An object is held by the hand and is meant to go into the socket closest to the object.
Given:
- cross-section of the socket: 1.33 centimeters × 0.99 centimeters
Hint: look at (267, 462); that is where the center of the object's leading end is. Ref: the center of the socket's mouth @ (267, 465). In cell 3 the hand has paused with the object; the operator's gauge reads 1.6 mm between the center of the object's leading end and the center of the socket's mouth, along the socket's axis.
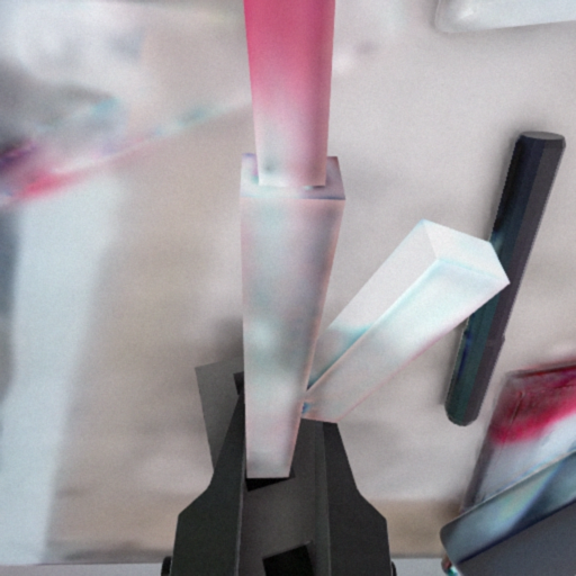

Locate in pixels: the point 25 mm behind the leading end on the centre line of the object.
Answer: (268, 425)
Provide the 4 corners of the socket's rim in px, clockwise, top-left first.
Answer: (239, 454), (285, 441), (295, 477), (247, 491)
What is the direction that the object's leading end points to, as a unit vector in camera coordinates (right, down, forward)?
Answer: [-0.04, 0.65, 0.76]
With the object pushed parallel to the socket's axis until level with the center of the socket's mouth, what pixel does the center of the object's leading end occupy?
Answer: (267, 463)
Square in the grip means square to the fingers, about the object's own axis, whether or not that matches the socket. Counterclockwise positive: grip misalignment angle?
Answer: +3°
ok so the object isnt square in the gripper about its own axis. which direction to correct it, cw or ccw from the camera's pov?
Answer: cw
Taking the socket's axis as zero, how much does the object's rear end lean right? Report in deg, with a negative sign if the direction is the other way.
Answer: 0
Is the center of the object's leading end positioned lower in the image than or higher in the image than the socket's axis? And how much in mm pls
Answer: higher, 1 mm
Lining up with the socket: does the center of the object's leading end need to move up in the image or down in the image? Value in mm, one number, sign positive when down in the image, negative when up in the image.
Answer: +1
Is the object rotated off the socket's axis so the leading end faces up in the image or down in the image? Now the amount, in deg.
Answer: down, 7°
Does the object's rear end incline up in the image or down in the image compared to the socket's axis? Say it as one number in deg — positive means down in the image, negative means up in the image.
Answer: -7
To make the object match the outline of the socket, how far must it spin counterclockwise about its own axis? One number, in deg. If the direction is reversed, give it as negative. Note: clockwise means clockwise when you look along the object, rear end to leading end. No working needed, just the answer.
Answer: +14
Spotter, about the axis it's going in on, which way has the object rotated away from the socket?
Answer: Clockwise
